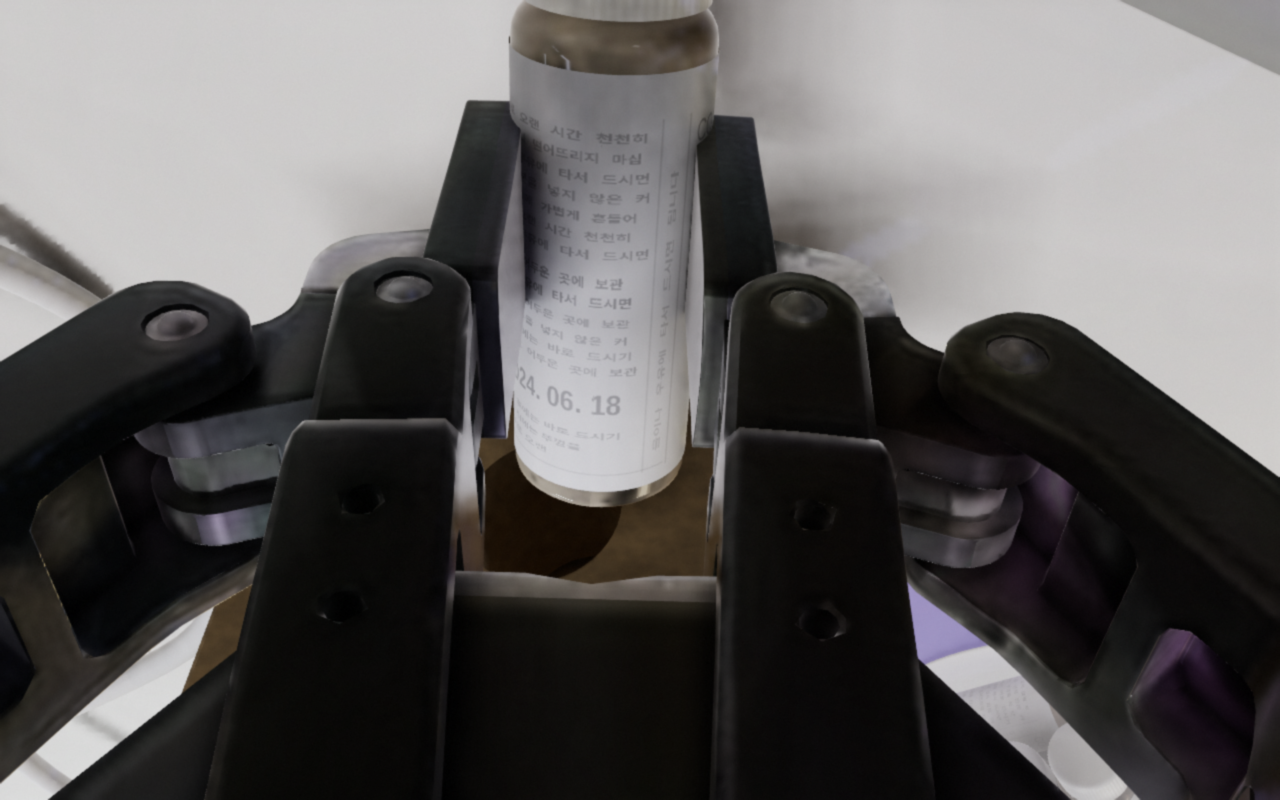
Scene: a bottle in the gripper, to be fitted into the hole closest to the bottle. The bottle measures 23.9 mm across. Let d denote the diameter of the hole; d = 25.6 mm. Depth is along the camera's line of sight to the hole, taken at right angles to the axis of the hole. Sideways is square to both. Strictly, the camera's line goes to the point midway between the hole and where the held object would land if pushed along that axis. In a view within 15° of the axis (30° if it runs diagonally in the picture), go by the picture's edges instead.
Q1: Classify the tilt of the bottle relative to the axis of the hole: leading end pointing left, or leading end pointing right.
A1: Left
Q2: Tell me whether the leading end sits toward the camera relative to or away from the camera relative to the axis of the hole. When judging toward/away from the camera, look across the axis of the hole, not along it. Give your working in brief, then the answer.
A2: Leading end at (599, 460), hole at (541, 509)
Gap along the axis ≈ 16.8 mm
Pushed straight in, it lands at (620, 520)
Its miss has a component of 41.2 px toward the camera
Scale that way ≈ 5.41 px/mm
Offset = 41.2 / 5.41 = 7.6 mm
=> Toward
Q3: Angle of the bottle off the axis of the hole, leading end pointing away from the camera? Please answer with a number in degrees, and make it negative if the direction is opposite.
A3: -15
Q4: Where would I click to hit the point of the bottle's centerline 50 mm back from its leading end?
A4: (611, 119)
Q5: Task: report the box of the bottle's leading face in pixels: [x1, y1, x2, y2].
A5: [516, 414, 681, 513]
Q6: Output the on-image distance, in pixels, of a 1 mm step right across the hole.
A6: 6.4
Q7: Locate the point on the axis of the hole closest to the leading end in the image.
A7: (514, 449)
